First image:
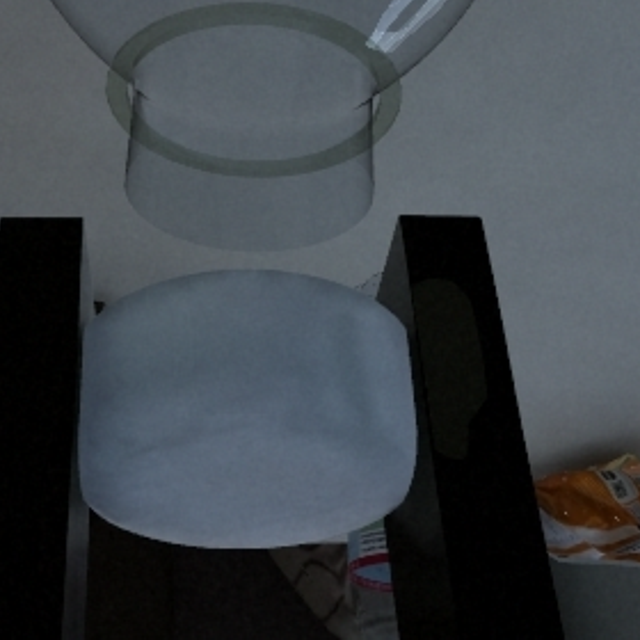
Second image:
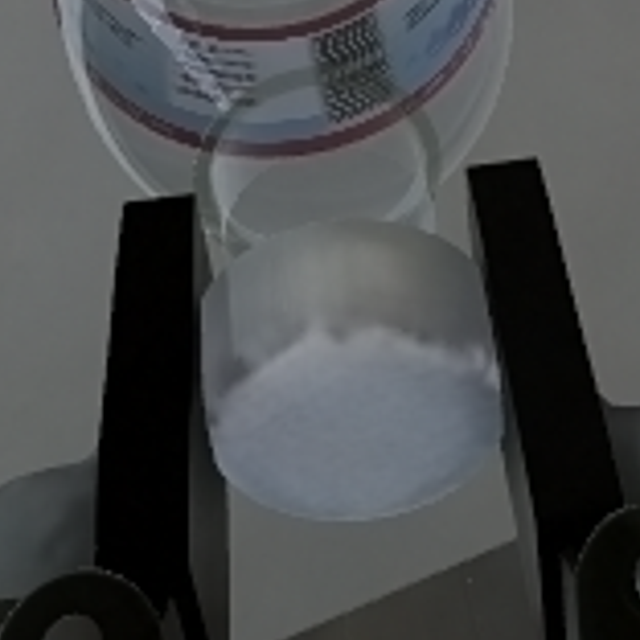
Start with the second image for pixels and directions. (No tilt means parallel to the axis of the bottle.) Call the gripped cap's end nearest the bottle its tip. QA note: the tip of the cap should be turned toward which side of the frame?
Left
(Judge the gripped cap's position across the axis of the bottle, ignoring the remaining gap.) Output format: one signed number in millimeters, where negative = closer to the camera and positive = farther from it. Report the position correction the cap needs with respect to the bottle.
2
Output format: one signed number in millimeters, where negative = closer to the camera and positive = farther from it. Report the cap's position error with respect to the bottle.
-2
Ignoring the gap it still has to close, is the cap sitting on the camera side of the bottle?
Yes
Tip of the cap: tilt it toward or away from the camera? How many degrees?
Away, 7°
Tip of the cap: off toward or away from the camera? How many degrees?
Toward, 7°
